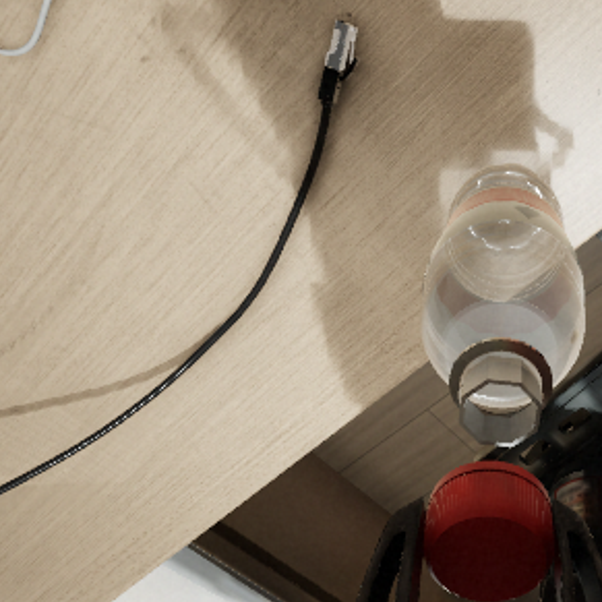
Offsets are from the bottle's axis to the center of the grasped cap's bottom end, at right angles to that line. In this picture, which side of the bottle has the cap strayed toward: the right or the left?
It has strayed toward the left.

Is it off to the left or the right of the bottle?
left

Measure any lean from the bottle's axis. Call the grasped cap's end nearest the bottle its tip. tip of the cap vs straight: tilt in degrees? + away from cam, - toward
+4°

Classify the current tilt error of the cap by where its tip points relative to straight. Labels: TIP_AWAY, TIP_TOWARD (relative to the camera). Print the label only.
TIP_AWAY

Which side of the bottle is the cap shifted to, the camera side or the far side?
The far side, 5.8 mm.

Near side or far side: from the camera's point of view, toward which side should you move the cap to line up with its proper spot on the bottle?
Near side
